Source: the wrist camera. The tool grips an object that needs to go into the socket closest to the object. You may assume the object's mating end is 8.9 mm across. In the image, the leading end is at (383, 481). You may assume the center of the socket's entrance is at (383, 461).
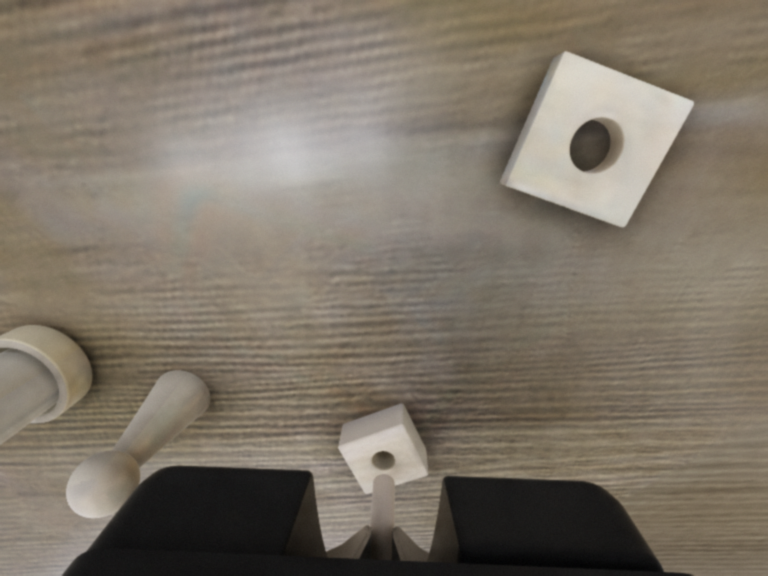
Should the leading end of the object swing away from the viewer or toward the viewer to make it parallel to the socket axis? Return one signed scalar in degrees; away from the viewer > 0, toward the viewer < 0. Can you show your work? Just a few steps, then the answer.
If it were straight, the object would be seen about 46° from end-on
It's seen about 47° from end-on
Its tail end leans 47 - 46 = 1° away from the viewer, so its leading end points toward the viewer
=> 1

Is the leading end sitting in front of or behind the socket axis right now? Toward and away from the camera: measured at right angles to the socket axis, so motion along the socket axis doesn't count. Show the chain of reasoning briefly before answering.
Leading end at (383, 481), socket at (383, 461)
Gap along the axis ≈ 8.0 mm
Pushed straight in, it lands at (384, 466)
Its miss has a component of 5.5 px away from the viewer
Scale that way ≈ 1.86 px/mm
Offset = 5.5 / 1.86 = 3.0 mm
=> Behind

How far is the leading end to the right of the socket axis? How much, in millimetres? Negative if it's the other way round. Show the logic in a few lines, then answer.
Leading end at (383, 481), socket at (383, 461)
Gap along the axis ≈ 8.0 mm
Pushed straight in, it lands at (384, 466)
Its miss has a component of 1.4 px to the right
Scale that way ≈ 2.35 px/mm
Offset = 1.4 / 2.35 = 0.6 mm
=> 0.6

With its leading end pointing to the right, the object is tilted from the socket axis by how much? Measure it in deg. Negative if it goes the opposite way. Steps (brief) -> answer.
Leading end at (383, 481)
30 mm back along its center line: (380, 553)
If it were straight, that would be at (380, 552)
The difference has a component of 0.1 px to the left
At about 2.97 px/mm, that's 0.1 / 2.97 = 0.0 mm
Its tail end leans asin(0.0 / 30) = 0° that way
=> 0

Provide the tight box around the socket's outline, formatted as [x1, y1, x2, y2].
[371, 452, 394, 470]

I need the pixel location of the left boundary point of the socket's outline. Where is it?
(371, 460)

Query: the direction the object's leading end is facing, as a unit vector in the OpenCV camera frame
[0.04, -0.35, 0.94]

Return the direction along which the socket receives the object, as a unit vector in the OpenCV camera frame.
[0.04, -0.33, 0.94]

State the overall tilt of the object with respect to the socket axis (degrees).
1
